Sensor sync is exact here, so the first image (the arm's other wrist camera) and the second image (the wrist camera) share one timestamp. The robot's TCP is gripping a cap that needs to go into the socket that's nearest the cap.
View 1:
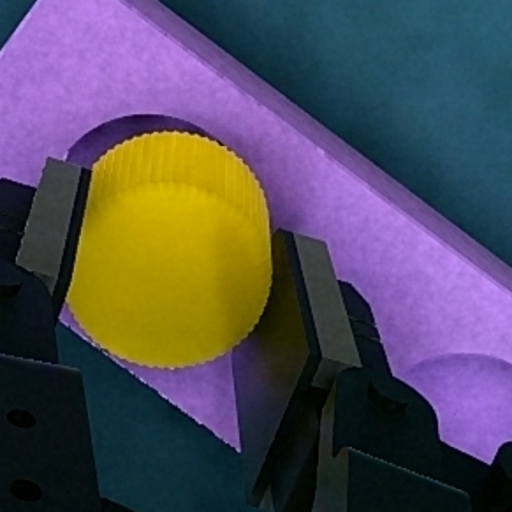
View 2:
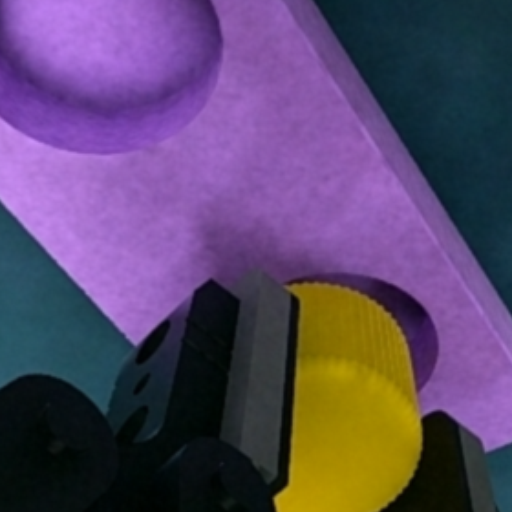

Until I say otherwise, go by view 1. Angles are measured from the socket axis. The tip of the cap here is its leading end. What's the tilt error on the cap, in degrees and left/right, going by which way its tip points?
6° left
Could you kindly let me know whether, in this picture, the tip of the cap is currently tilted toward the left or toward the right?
The tip is tilted toward the left.
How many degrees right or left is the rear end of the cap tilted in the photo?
6° right.
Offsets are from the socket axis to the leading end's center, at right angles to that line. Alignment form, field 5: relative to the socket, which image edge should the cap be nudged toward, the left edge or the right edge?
Left edge
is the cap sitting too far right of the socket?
yes
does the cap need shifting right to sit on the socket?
no
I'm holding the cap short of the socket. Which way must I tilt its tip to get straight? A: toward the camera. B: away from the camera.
B
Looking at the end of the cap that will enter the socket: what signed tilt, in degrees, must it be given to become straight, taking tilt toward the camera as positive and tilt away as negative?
-6°
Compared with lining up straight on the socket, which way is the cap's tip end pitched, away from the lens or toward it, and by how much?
Toward the lens, 6°
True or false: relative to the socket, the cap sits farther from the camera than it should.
False
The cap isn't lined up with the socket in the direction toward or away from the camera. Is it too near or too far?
Too near
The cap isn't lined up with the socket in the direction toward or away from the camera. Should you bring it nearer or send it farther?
Farther
